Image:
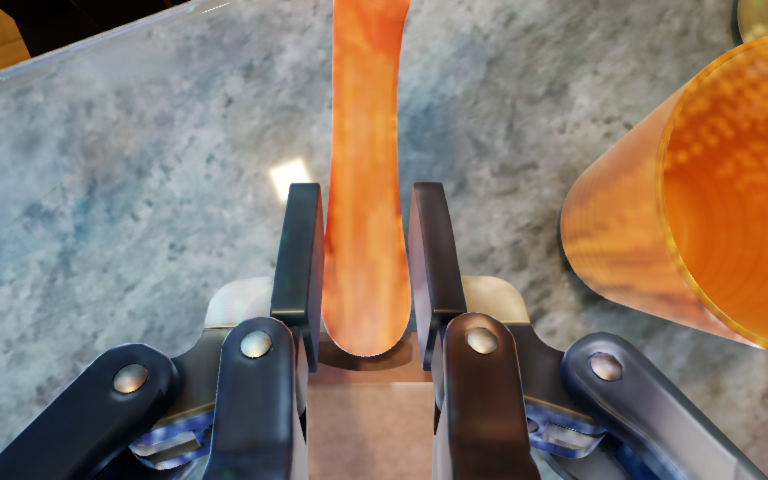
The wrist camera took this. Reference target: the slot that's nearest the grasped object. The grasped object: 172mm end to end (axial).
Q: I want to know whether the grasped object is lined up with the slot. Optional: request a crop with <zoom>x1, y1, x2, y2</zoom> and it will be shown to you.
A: <zoom>130, 0, 580, 450</zoom>
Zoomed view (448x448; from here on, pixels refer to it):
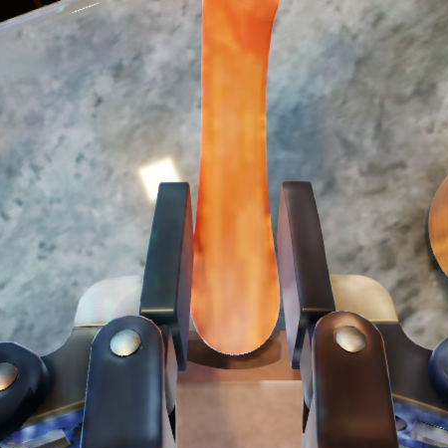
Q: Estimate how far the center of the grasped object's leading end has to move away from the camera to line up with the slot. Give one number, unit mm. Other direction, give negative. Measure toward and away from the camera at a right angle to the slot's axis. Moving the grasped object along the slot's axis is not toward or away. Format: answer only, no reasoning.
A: +1.9
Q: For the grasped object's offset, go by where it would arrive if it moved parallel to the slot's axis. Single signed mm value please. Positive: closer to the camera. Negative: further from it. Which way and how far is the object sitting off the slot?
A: 1.9
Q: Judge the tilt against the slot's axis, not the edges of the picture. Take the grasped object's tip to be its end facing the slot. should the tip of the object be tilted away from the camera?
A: no
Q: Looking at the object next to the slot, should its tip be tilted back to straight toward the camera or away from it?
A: Its tip should be tilted back toward the camera.
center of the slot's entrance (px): [232, 354]
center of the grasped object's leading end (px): [233, 346]
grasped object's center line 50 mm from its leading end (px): [237, 198]
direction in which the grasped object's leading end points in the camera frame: [-0.04, 0.81, 0.59]
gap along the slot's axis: 4.4 mm
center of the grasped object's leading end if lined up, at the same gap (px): [232, 342]
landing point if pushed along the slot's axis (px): [233, 358]
